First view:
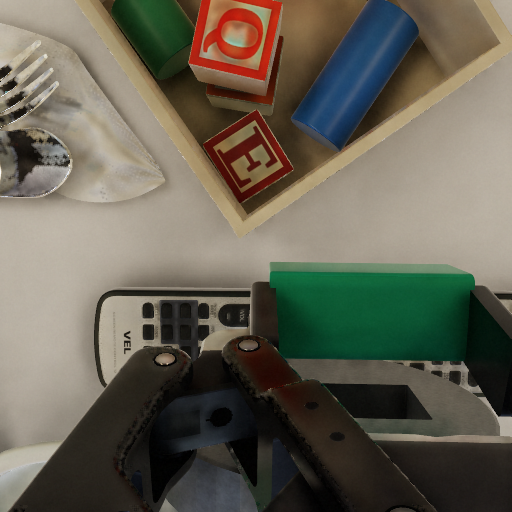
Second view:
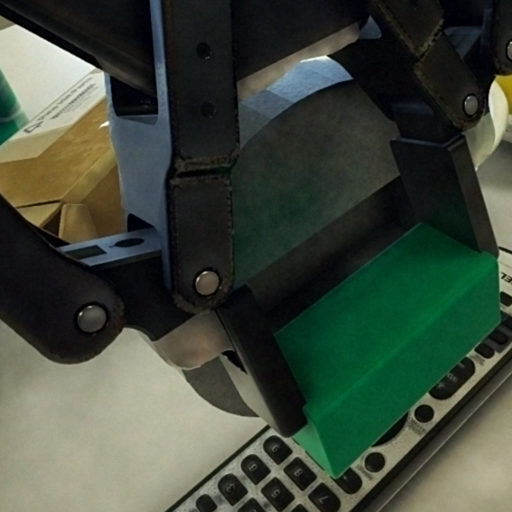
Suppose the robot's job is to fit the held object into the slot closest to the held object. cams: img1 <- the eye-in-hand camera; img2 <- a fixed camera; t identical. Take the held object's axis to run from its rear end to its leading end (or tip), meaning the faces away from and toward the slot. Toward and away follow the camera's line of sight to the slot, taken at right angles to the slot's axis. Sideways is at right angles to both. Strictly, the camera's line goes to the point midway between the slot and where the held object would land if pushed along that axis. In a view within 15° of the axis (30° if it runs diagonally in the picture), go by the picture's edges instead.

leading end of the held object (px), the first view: [361, 349]
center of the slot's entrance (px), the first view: [320, 398]
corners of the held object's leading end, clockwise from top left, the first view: [267, 337], [442, 340], [470, 363], [268, 360]
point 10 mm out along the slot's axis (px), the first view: [321, 369]
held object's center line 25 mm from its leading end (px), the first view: [364, 272]
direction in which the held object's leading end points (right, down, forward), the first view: [-0.01, 0.99, 0.12]
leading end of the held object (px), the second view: [348, 312]
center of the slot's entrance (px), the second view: [343, 258]
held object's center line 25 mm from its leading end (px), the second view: [416, 362]
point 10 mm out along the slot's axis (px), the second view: [366, 274]
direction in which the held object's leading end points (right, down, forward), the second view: [-0.69, -0.38, 0.62]
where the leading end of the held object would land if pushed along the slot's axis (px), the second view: [309, 282]
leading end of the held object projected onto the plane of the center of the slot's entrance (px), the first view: [359, 399]
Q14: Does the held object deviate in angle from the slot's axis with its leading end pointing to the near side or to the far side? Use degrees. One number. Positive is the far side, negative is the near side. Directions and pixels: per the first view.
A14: 1
